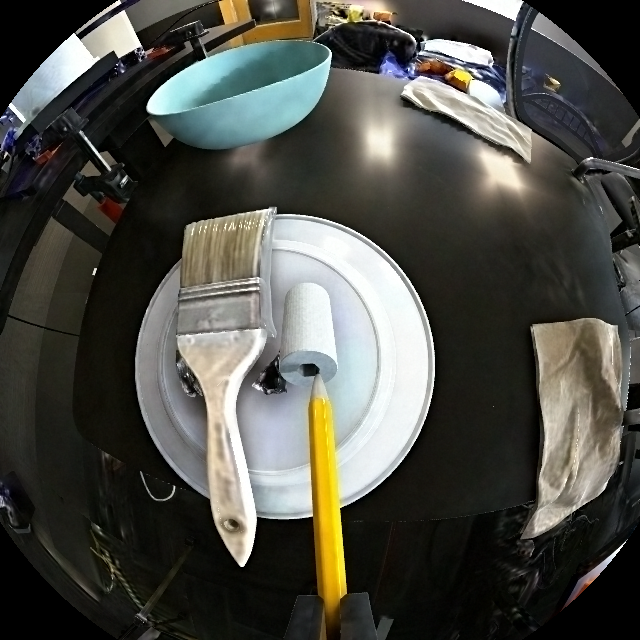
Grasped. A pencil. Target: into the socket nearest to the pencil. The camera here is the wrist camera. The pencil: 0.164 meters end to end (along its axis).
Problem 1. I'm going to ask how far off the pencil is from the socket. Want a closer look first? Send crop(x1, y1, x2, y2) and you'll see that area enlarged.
crop(260, 350, 360, 450)
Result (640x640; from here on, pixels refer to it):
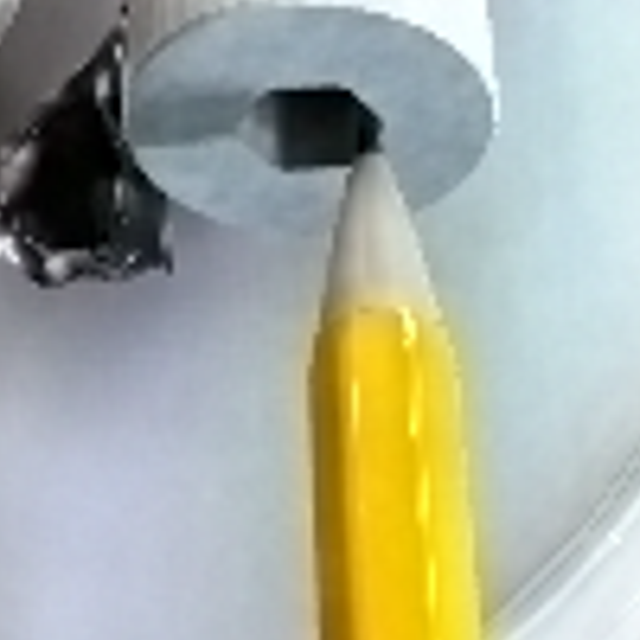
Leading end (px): (366, 120)
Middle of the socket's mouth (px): (309, 129)
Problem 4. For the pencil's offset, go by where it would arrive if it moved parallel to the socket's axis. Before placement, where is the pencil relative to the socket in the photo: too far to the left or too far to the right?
It's too far to the right.
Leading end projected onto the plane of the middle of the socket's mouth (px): (365, 108)
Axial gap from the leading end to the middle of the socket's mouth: 0.9 mm
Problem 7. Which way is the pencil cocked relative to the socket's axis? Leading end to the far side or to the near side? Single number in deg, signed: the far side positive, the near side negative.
-6
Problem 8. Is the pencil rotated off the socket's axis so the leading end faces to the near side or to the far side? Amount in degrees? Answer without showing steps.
Near side, 6°
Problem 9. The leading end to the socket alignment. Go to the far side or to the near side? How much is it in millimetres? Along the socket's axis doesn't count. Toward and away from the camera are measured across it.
Far side, 1.7 mm
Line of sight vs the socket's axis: 52°
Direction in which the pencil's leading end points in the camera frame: [-0.06, -0.72, 0.69]
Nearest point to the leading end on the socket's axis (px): (309, 141)
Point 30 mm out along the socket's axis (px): (323, 624)
